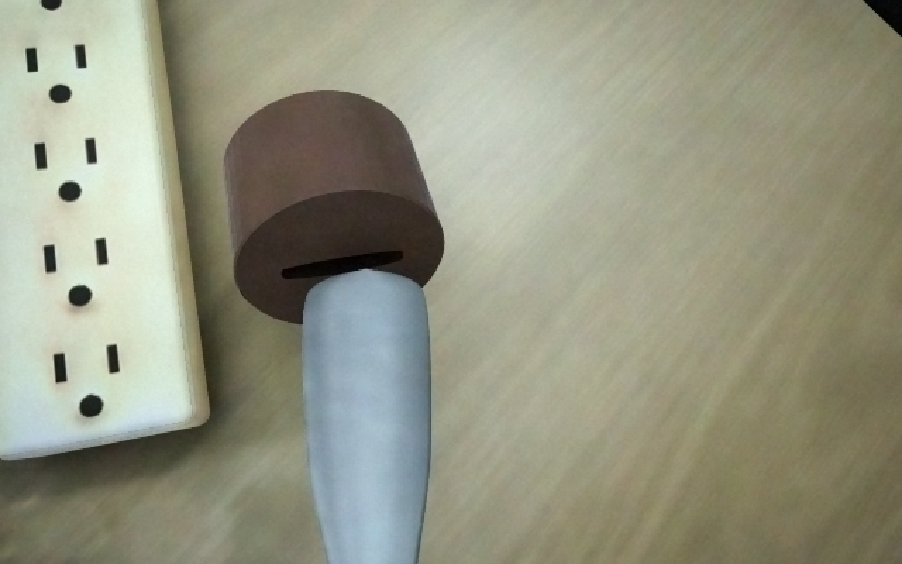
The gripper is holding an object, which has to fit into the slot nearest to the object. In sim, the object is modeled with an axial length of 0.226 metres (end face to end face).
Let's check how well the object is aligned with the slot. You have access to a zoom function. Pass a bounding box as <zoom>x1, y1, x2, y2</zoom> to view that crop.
<zoom>100, 84, 580, 564</zoom>
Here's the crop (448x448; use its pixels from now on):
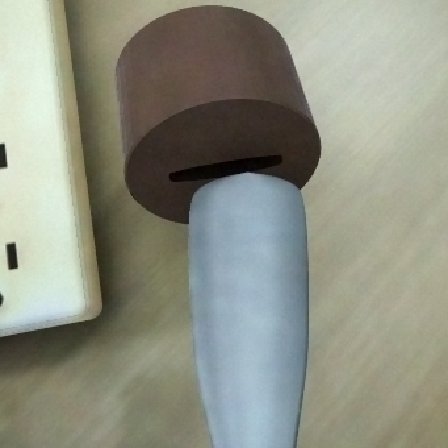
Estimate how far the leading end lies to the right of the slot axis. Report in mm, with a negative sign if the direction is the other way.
+4.1
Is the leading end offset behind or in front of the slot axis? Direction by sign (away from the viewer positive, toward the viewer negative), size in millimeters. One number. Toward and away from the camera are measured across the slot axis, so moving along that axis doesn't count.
-9.9
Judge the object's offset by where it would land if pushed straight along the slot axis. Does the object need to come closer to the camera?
No.
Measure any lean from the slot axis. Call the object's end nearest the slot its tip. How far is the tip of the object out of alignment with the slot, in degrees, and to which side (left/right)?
10 degrees, right
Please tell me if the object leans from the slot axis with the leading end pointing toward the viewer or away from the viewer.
away
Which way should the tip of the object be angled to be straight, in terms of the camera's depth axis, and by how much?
Toward the camera, 2°
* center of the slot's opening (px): (227, 169)
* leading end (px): (248, 174)
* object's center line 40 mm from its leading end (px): (250, 360)
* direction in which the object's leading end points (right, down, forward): [-0.09, -0.79, 0.61]
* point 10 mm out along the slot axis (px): (235, 203)
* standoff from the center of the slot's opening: 10.6 mm
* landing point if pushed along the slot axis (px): (238, 137)
